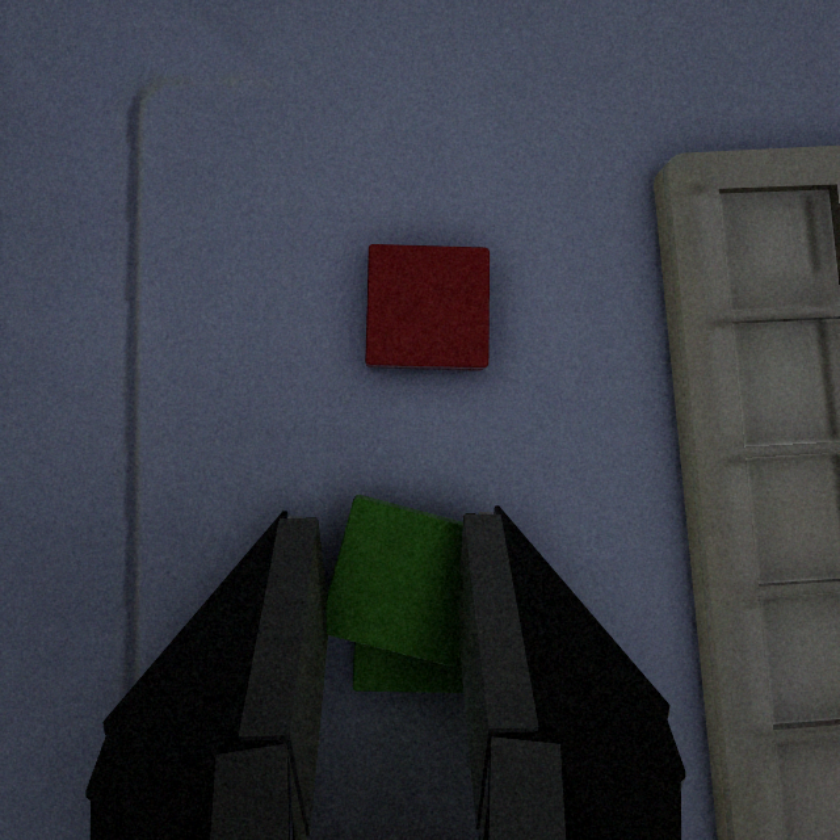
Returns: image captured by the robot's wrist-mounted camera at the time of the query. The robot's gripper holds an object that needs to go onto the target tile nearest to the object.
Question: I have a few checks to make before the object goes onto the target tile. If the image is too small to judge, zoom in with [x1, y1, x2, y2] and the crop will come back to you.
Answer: [220, 350, 680, 810]
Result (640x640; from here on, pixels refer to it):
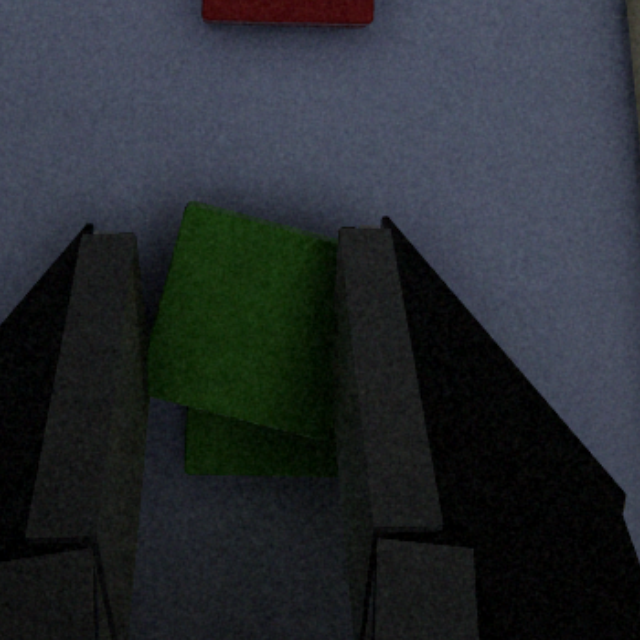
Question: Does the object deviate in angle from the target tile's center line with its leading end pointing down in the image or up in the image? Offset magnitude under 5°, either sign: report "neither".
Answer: up
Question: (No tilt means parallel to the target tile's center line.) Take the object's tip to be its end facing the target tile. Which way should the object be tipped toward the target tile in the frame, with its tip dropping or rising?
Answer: dropping
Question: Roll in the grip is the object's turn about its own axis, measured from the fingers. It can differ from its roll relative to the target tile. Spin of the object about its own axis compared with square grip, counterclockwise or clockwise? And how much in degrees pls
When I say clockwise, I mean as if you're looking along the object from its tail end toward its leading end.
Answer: clockwise, 16°
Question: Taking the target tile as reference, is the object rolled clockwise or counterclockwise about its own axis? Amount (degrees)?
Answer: clockwise, 13°
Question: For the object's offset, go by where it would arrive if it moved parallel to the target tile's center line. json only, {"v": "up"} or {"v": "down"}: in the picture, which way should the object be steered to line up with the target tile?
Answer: {"v": "down"}
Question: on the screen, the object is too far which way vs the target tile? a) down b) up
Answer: b
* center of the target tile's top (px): (275, 386)
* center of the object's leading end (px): (258, 317)
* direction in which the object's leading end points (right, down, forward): [-0.02, -0.15, 0.99]
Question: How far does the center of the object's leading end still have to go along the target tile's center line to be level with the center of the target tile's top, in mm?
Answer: Unclear from nearly end-on: probably 7 to 22 mm. A look from the side would settle it.
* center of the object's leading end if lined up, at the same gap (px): (281, 416)
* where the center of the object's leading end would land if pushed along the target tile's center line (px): (255, 298)
